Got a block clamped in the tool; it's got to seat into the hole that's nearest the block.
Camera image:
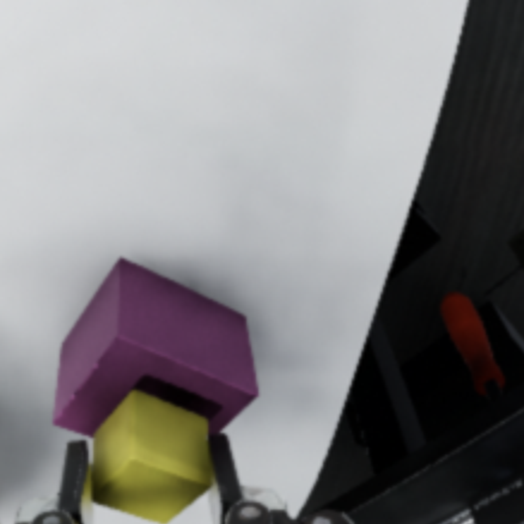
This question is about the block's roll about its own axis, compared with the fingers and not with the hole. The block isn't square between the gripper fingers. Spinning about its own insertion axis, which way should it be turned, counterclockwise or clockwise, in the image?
counterclockwise
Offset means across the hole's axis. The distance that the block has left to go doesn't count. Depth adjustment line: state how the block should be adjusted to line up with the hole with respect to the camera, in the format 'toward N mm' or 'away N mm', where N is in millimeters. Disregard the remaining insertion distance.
toward 3 mm
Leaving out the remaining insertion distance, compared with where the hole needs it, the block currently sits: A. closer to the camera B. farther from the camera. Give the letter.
B
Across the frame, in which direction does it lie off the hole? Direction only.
left
